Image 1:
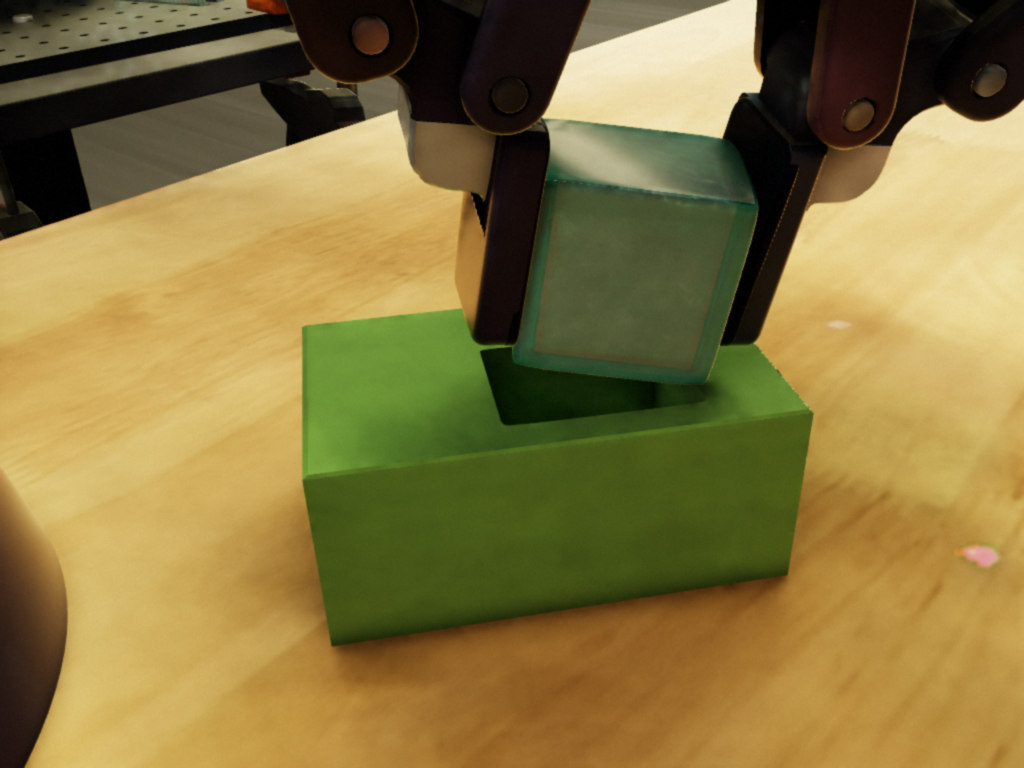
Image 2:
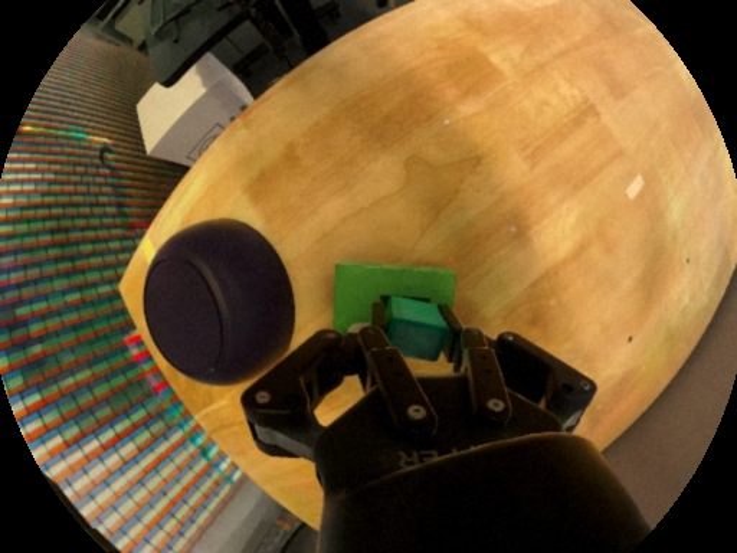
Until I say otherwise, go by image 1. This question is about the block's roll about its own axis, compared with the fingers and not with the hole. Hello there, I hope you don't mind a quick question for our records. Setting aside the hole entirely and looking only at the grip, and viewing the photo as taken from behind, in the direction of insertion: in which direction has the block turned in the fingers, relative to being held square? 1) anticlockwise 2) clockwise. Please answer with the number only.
2
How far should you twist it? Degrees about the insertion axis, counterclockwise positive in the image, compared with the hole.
+10
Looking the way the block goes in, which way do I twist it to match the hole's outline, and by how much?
Counterclockwise, 10°
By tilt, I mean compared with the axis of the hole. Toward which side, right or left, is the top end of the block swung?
right
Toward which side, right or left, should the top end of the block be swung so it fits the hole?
left
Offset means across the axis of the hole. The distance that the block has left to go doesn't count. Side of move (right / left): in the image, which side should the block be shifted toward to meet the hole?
Left
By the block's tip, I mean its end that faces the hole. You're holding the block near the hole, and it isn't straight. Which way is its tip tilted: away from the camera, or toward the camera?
away
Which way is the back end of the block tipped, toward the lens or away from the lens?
Toward the lens
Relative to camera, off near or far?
Far
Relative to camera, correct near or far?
Near
